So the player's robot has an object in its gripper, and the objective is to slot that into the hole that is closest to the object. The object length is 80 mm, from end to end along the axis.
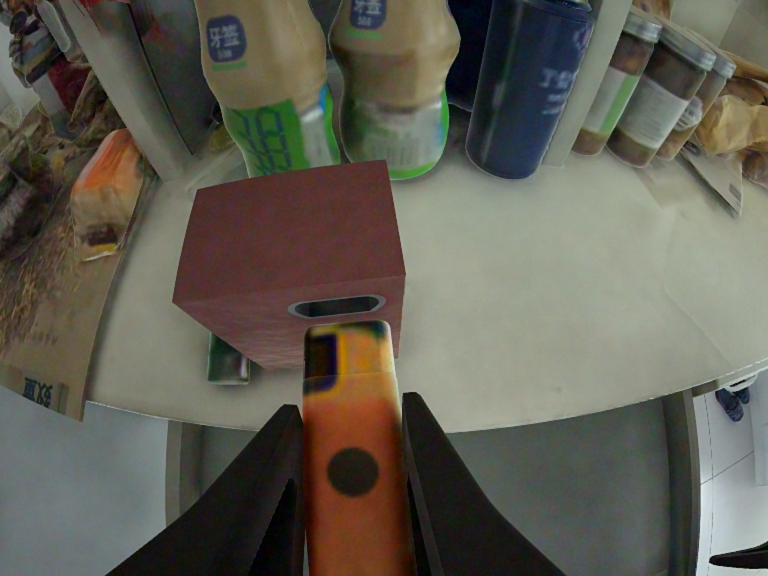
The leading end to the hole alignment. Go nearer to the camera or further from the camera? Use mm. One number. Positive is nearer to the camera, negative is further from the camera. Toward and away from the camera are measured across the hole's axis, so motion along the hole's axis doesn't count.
-2

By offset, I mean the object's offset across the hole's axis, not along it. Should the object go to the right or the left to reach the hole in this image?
The left

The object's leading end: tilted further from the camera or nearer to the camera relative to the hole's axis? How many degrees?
9.3 degrees further

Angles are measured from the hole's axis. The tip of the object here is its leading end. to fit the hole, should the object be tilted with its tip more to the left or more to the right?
left

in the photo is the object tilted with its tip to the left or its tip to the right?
right

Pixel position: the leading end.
x=346, y=329

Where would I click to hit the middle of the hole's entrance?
x=336, y=307

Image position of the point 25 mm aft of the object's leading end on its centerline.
x=351, y=424

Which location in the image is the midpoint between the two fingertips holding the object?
x=351, y=417

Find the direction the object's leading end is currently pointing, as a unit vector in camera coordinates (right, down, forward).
[-0.09, -0.81, 0.58]

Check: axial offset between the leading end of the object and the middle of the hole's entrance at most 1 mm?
No

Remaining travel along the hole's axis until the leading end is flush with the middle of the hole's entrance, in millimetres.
7 mm

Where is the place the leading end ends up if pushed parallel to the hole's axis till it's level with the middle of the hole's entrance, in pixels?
x=345, y=303

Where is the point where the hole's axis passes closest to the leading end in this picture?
x=338, y=332
